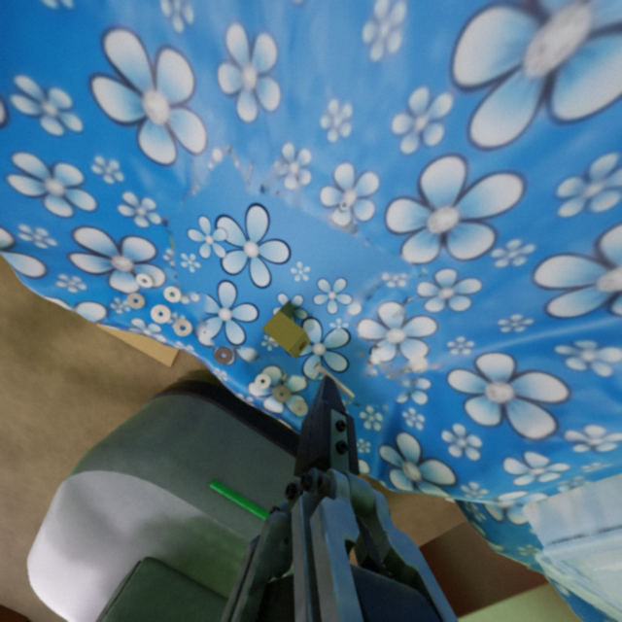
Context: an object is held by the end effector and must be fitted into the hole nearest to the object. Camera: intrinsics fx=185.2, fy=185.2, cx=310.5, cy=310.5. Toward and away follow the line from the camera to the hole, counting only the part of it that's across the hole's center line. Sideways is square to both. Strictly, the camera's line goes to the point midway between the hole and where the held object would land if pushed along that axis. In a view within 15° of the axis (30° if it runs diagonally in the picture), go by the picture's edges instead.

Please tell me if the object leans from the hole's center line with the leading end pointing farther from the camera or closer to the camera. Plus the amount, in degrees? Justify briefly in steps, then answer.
If it were straight, the object would be seen about 76° from end-on
It's seen about 92° from end-on
Its rear end leans 92 - 76 = 16° farther from the camera, so its leading end points closer to the camera
So: 16° closer

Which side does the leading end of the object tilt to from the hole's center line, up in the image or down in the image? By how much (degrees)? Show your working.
Leading end at (315, 364)
30 mm back along its center line: (347, 391)
If it were straight, that would be at (348, 392)
The difference has a component of 0.4 px down in the image
At about 1.43 px/mm, that's 0.4 / 1.43 = 0.3 mm
Its rear end leans asin(0.3 / 30) = 1° that way, so its leading end points up in the image
So: 1° up

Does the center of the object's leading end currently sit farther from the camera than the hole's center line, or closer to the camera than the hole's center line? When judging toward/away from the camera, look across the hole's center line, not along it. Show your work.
Leading end at (315, 364), hole at (302, 345)
Gap along the axis ≈ 14.6 mm
Pushed straight in, it lands at (301, 352)
Its miss has a component of 3.6 px farther from the camera
Scale that way ≈ 0.44 px/mm
Offset = 3.6 / 0.44 = 8.2 mm
So: Farther

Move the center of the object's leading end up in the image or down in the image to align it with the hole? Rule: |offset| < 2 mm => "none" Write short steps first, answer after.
Leading end at (315, 364), hole at (302, 345)
Gap along the axis ≈ 14.6 mm
Pushed straight in, it lands at (301, 352)
Its miss has a component of 6.1 px down in the image
Scale that way ≈ 1.31 px/mm
Offset = 6.1 / 1.31 = 4.7 mm
So: Up
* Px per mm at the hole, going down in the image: 1.3
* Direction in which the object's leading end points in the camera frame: [-0.77, -0.62, 0.16]
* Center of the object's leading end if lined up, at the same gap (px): (317, 357)
